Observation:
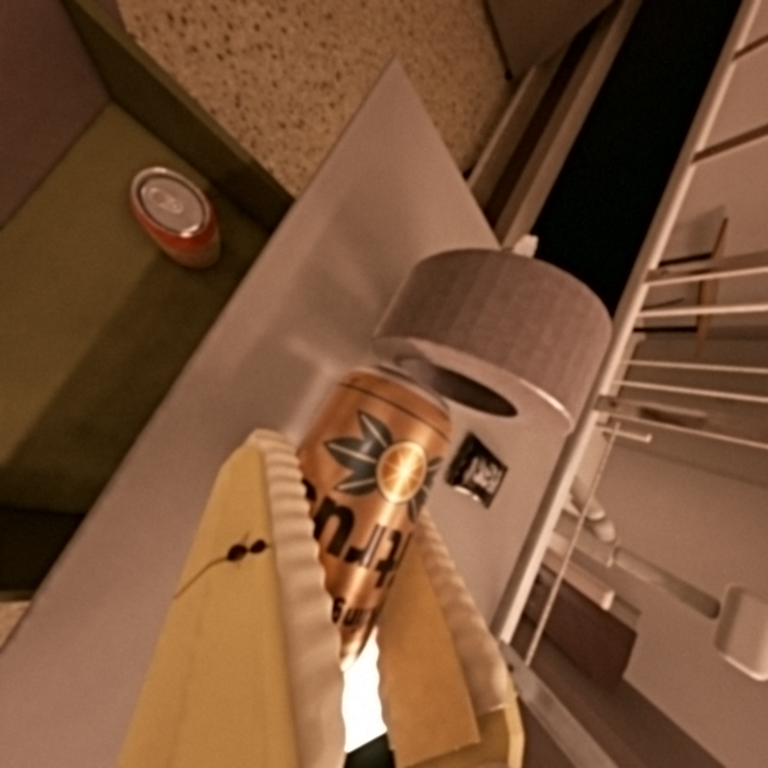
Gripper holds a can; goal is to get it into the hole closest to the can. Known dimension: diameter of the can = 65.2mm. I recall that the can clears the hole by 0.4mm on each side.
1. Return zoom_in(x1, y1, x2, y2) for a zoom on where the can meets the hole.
zoom_in(220, 180, 670, 630)
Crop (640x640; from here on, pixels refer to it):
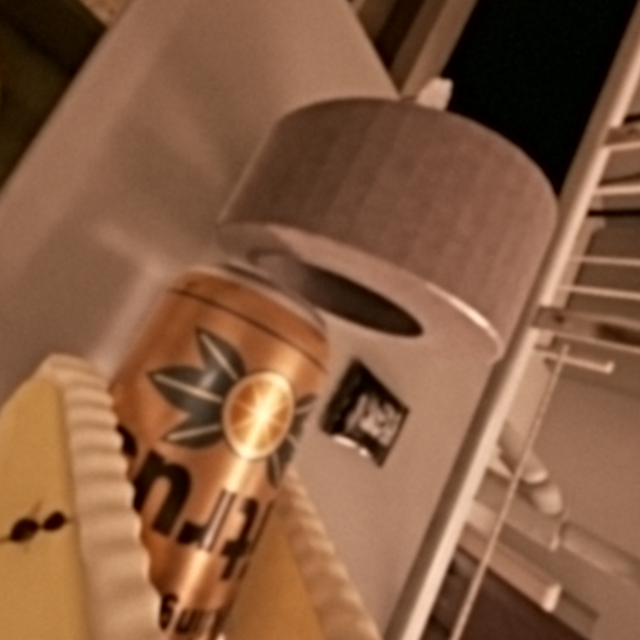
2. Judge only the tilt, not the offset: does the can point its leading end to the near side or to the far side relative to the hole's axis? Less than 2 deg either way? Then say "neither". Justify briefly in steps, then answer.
Leading end at [260, 299]
50 mm back along its center line: [196, 426]
If it were straight, that would be at [197, 421]
The difference has a component of 6.3 px to the near side
At about 0.86 px/mm, that's 6.3 / 0.86 = 7.3 mm
Its back end leans asin(7.3 / 50) = 8° that way, so its leading end points to the far side
So: Far side
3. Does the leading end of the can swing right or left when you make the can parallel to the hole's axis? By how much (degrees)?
1 deg right
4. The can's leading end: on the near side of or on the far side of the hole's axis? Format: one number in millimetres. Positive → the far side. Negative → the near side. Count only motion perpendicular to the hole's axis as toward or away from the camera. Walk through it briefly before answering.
Leading end at [260, 299], hole at [332, 298]
Gap along the axis ≈ 14.1 mm
Pushed straight in, it lands at [276, 267]
Its miss has a component of 4.4 px to the near side
Scale that way ≈ 0.61 px/mm
Offset = 4.4 / 0.61 = 7.2 mm
So: -7.2
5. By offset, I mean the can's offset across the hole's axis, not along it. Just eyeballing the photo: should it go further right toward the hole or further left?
It should go further right.
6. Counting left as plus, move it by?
-24.5 mm
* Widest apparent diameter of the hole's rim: 180 px
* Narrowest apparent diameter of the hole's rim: 41 px
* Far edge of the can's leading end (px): [258, 316]
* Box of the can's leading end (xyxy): [198, 259, 328, 333]
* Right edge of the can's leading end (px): [326, 330]
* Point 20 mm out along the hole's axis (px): [310, 344]
